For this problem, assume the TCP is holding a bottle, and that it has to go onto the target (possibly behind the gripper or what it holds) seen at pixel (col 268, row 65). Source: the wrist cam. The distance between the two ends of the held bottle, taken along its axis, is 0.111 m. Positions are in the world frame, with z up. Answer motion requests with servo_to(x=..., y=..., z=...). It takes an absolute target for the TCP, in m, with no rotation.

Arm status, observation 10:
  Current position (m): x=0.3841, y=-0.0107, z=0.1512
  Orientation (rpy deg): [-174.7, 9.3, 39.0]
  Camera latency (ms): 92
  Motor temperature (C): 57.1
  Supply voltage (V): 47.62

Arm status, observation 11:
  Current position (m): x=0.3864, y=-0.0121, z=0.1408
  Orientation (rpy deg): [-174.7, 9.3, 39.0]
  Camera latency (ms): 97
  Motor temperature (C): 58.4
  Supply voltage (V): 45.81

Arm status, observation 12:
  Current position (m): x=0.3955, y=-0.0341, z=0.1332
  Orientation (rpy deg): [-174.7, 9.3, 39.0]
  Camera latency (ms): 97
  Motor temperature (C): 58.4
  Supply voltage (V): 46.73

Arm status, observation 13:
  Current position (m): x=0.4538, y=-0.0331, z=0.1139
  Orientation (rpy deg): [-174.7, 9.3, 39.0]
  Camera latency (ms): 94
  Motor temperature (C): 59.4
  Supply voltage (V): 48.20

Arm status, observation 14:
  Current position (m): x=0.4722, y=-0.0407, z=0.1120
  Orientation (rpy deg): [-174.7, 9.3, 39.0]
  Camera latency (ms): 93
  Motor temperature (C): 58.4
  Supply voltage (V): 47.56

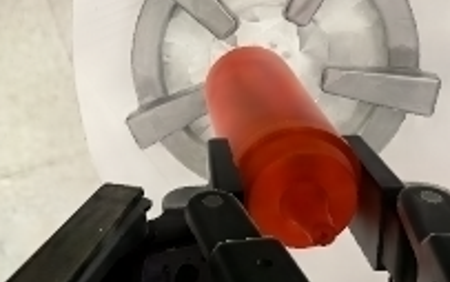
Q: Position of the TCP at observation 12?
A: x=0.3955, y=-0.0341, z=0.1332
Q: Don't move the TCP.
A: servo_to(x=0.4722, y=-0.0407, z=0.1120)
